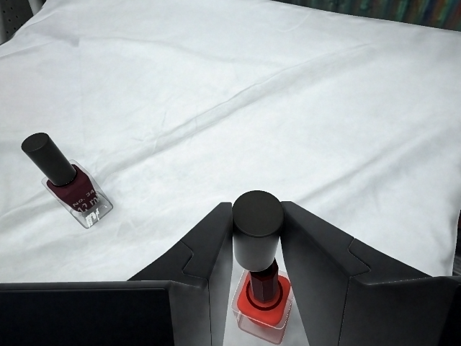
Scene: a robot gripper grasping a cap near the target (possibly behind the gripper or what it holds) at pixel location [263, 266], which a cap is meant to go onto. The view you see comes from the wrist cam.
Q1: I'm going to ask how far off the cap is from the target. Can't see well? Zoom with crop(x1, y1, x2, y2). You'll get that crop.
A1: crop(210, 170, 350, 310)
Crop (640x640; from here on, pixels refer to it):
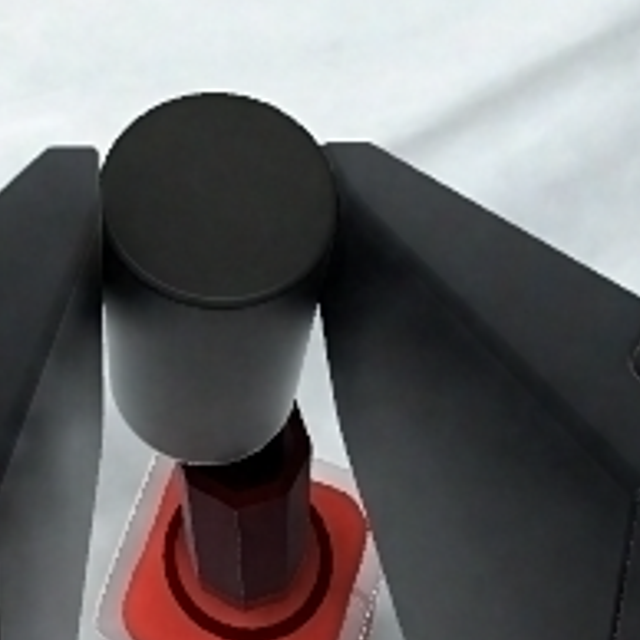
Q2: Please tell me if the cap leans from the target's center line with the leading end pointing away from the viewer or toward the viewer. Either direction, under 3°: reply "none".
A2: away
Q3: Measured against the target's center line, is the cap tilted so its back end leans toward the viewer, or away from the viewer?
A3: toward
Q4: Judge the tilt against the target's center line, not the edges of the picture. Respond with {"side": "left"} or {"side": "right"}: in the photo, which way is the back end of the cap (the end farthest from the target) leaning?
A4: {"side": "right"}
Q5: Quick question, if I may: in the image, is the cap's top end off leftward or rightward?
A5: It is off 3.7° rightward.
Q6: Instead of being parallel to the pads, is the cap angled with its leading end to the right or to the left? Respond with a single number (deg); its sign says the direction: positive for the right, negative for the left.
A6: +1.6
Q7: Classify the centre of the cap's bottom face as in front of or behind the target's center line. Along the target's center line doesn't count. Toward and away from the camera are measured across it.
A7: behind
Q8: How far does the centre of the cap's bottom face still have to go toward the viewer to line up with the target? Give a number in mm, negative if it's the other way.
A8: +3.9
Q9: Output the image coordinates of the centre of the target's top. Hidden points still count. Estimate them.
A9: (241, 439)
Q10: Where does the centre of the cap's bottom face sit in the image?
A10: (202, 371)
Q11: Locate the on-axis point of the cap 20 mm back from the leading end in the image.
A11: (210, 279)
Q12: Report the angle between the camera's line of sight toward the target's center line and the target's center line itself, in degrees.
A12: 22.0°
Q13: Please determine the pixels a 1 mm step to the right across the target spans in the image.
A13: 11.0
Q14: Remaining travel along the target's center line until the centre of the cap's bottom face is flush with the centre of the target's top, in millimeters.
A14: 6.2 mm
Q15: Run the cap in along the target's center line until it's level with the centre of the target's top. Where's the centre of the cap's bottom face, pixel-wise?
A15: (205, 400)
